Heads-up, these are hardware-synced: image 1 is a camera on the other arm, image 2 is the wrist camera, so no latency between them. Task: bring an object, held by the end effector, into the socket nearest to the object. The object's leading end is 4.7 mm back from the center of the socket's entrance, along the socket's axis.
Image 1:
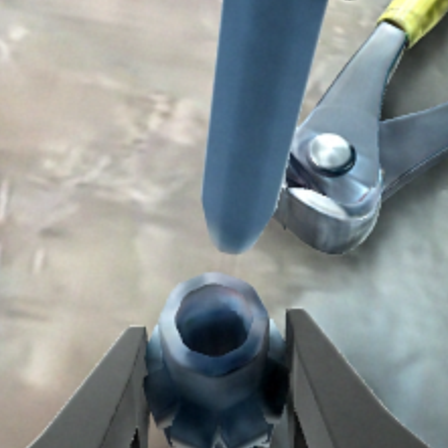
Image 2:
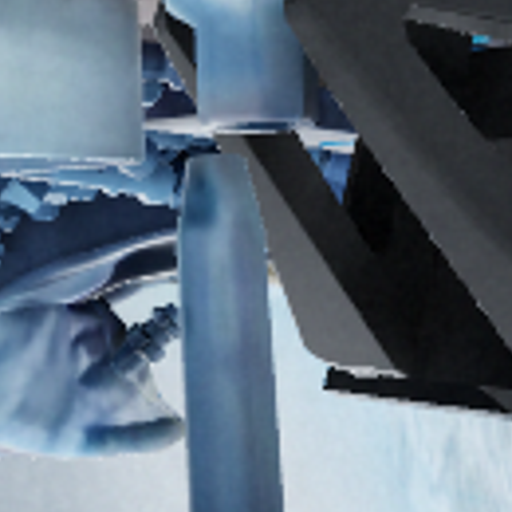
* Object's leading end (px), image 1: (232, 234)
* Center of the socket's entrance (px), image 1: (214, 319)
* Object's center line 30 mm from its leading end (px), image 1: (260, 77)
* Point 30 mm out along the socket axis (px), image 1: (209, 189)
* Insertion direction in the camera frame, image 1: [0.01, 0.69, 0.73]
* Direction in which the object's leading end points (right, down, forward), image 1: [-0.09, 0.72, 0.68]
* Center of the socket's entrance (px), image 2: (258, 126)
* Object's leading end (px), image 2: (215, 159)
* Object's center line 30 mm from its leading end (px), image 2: (231, 421)
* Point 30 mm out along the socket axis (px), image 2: (265, 364)
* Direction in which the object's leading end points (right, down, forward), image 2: [-0.06, -0.99, 0.16]
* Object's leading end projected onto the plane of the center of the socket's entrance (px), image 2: (214, 119)
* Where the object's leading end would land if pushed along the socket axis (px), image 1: (232, 252)
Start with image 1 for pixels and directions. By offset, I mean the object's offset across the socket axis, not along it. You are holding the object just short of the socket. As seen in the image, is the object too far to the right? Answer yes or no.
Yes
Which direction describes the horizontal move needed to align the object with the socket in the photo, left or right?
Left
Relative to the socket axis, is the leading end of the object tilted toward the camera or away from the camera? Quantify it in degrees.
Toward, 3.3°
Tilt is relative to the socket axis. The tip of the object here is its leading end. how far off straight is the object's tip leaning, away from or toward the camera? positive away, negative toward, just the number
-3.3°
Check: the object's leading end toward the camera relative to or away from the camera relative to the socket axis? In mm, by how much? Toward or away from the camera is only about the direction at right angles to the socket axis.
Away, 10.3 mm
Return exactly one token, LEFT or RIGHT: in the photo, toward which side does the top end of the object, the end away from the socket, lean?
RIGHT
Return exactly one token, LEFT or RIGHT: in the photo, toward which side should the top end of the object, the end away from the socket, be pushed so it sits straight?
LEFT
